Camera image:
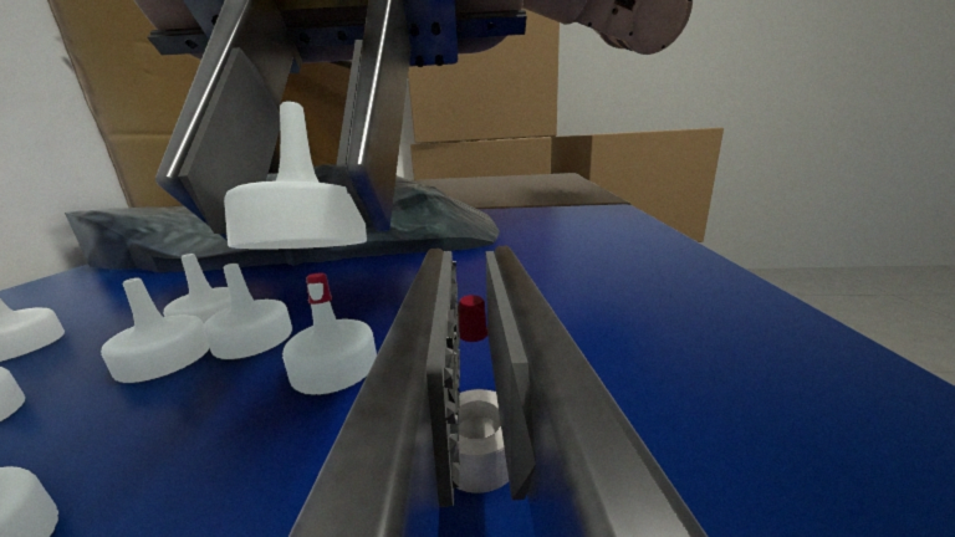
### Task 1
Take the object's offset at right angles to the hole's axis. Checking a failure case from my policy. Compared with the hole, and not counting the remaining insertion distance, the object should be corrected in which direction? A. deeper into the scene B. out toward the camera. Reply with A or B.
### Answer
B
